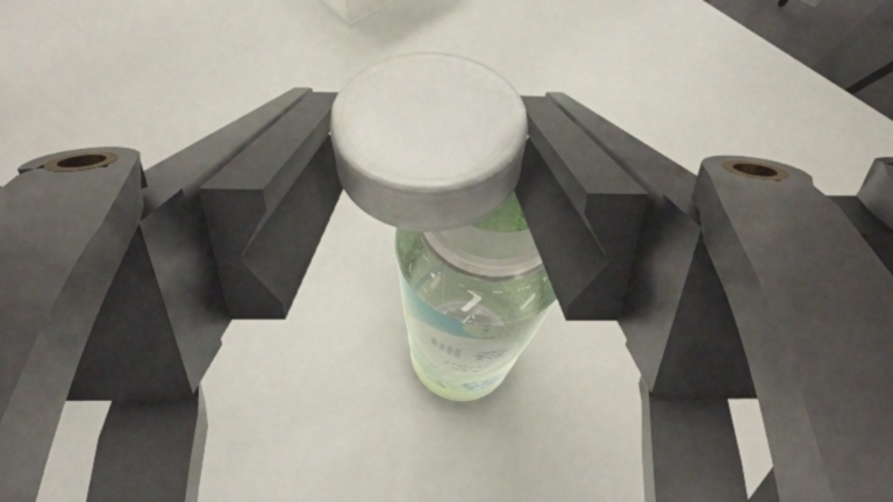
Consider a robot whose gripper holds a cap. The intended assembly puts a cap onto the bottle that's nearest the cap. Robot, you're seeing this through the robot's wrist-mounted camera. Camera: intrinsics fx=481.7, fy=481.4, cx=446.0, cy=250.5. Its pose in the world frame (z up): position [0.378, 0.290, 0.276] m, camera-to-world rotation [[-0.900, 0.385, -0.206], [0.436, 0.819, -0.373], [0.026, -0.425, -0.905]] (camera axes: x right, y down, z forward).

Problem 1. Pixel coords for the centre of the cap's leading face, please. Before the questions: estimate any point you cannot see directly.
(429, 156)

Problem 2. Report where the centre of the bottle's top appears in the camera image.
(500, 173)

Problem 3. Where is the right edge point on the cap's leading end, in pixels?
(521, 165)

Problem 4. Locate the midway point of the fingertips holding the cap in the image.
(429, 133)

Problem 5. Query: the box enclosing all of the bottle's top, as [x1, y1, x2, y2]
[426, 116, 573, 239]

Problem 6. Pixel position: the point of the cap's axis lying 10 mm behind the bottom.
(429, 122)

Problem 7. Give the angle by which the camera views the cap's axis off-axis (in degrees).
42.6

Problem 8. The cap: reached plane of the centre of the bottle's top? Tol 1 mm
no

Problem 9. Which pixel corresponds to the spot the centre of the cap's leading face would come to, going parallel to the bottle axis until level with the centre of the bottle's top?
(429, 175)

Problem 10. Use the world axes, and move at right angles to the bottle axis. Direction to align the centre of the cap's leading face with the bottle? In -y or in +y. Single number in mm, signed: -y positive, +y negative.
-6.5

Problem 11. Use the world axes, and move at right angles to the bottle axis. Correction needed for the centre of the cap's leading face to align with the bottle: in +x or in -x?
-x

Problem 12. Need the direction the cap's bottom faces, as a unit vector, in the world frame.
[0.05, 0.10, -0.99]

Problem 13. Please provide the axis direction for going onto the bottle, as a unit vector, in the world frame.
[0.00, 0.00, -1.00]

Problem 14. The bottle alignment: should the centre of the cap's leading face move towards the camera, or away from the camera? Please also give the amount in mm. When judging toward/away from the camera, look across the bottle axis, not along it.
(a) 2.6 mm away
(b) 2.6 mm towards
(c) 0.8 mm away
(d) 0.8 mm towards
a

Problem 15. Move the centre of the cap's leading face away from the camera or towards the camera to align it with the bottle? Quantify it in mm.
2.6 mm away

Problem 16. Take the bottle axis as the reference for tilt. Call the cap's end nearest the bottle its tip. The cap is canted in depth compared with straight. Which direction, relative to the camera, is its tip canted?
Toward the camera

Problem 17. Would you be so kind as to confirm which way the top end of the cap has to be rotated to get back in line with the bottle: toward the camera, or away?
Toward
